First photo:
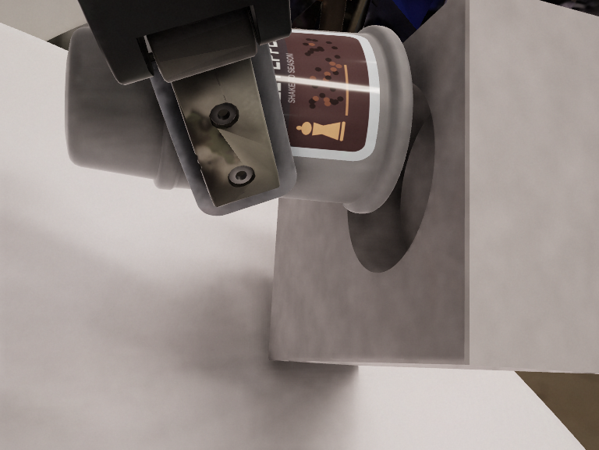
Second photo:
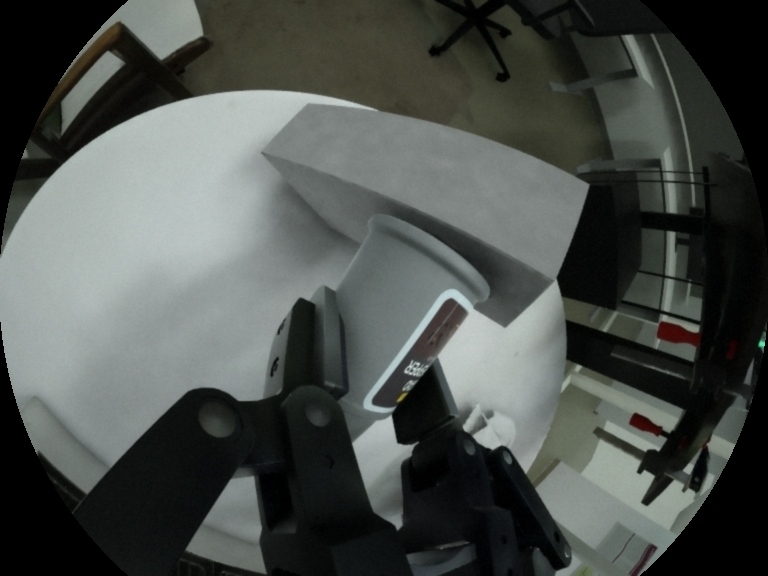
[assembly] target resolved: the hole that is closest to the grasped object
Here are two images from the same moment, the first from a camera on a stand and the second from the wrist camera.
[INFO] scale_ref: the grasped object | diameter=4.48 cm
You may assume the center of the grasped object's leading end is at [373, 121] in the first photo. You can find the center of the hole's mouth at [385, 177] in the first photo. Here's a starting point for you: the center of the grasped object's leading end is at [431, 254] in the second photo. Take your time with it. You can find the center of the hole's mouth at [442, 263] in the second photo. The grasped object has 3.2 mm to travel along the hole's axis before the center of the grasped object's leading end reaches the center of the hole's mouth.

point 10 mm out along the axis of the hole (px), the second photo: [428, 286]
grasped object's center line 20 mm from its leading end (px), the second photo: [396, 305]
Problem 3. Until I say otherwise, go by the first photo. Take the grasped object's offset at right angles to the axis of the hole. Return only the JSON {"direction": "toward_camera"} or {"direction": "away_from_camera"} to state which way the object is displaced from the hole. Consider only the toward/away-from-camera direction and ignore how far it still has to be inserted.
{"direction": "away_from_camera"}
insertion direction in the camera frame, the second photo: [0.56, -0.82, 0.09]
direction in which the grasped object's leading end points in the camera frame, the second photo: [0.57, -0.82, -0.02]
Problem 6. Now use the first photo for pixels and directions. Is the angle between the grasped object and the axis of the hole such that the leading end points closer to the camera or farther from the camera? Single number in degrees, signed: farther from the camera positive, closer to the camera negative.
0
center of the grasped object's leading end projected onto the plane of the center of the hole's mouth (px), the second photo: [436, 246]
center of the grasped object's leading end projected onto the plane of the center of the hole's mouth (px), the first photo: [385, 124]
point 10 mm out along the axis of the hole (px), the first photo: [346, 171]
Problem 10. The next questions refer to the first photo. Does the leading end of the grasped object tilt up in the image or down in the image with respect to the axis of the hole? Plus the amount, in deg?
6 degrees up
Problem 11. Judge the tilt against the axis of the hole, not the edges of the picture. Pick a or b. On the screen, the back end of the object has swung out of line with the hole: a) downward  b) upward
a
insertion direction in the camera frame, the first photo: [0.94, 0.12, 0.31]
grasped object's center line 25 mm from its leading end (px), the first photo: [274, 114]
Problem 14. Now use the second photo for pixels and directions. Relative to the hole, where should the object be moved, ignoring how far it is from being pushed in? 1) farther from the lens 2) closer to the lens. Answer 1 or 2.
1
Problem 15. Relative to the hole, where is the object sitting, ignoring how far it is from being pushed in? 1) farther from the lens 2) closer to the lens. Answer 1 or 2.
2
